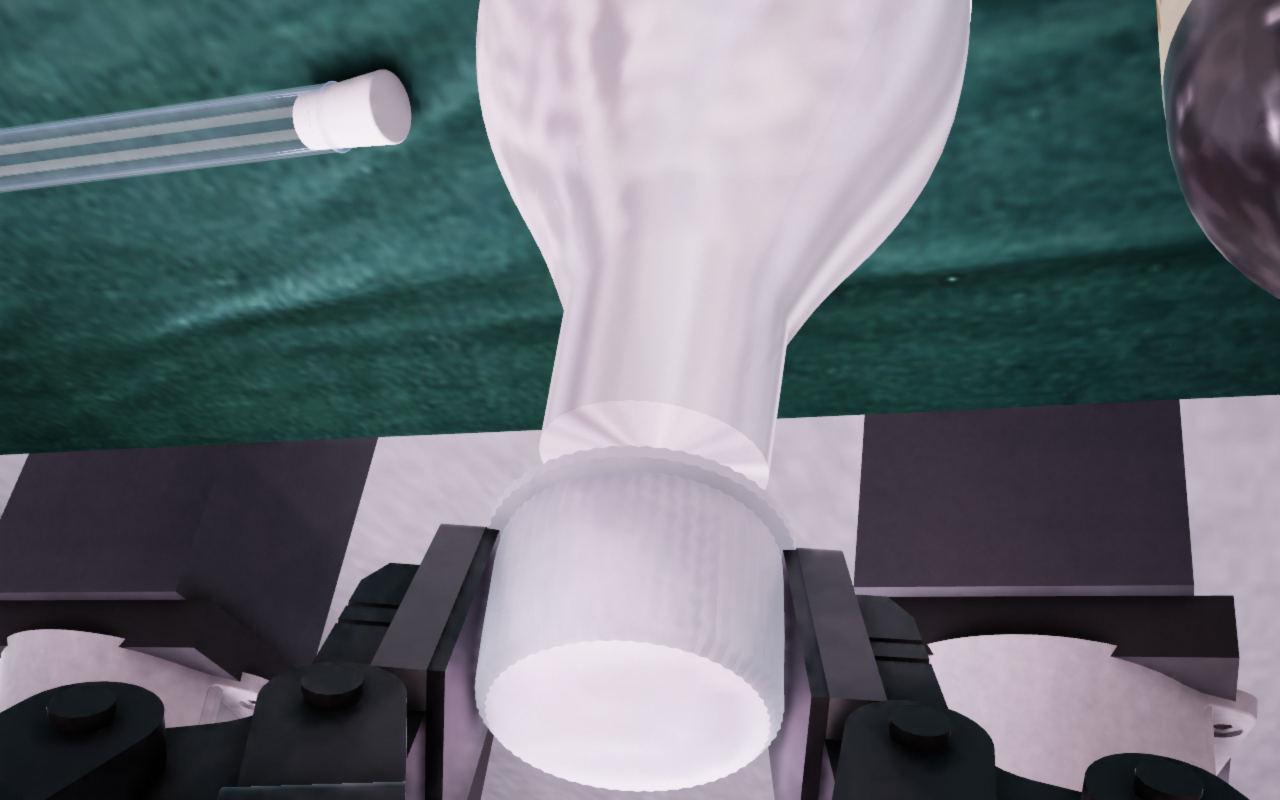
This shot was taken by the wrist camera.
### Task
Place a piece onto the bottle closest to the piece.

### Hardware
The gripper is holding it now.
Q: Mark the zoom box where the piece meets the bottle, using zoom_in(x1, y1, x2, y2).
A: zoom_in(300, 210, 890, 800)
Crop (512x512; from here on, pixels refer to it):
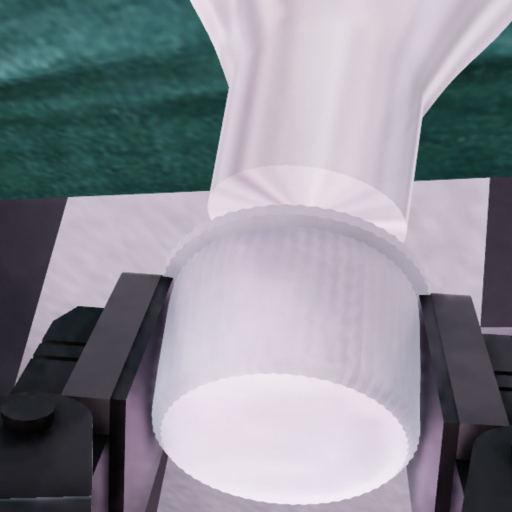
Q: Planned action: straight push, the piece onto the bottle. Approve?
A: No. Tilt the piece's back end 3° left and 12° farther from the camera, pivoting on its leading end. Shift the piece 5 mm closer to the camera. Then guide it straight on.
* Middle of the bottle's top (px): (306,222)
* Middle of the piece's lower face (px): (296,293)
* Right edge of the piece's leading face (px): (429,308)
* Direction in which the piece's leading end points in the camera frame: [0.07, -0.72, 0.69]
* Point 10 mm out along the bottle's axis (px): (295,291)
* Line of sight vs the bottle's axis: 61°
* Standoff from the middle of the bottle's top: 8 mm
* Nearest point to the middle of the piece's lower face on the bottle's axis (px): (297,277)
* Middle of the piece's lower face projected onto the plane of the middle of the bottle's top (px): (304,239)
